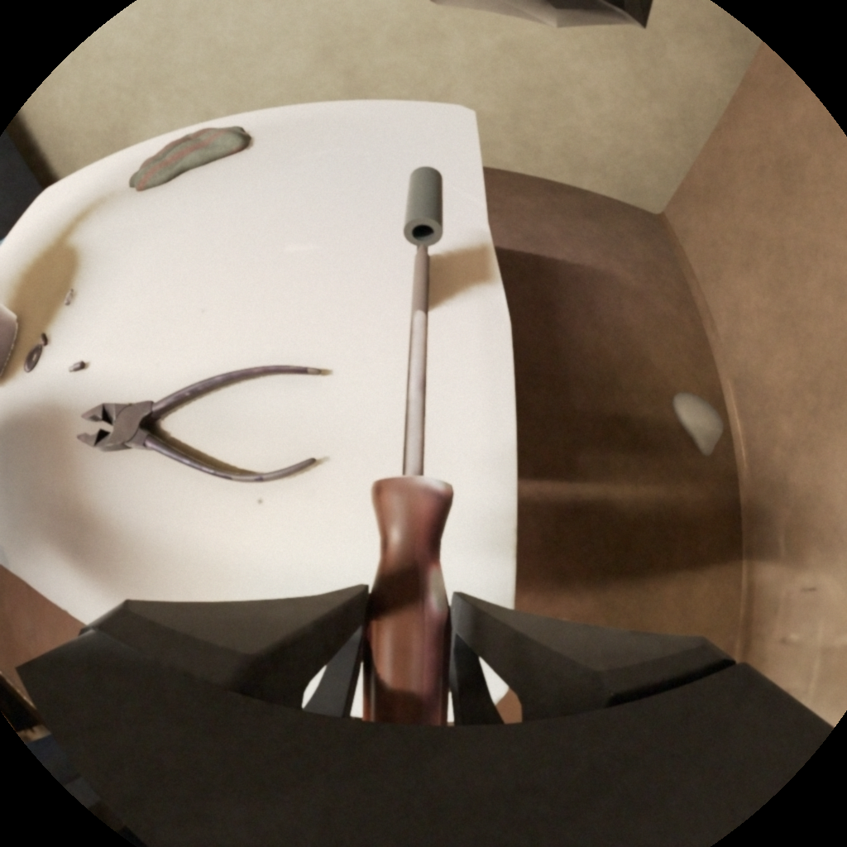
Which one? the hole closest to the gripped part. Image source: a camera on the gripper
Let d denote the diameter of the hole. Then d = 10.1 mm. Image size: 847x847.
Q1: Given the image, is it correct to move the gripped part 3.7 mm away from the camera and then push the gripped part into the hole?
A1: Yes. It's already straight, so go ahead.
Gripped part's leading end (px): (422, 245)
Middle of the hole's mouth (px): (423, 233)
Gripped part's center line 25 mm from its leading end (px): (420, 287)
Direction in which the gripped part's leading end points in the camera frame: [0.03, -0.93, 0.36]
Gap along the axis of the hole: 13.2 mm
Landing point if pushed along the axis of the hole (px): (423, 226)
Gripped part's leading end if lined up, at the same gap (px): (422, 251)
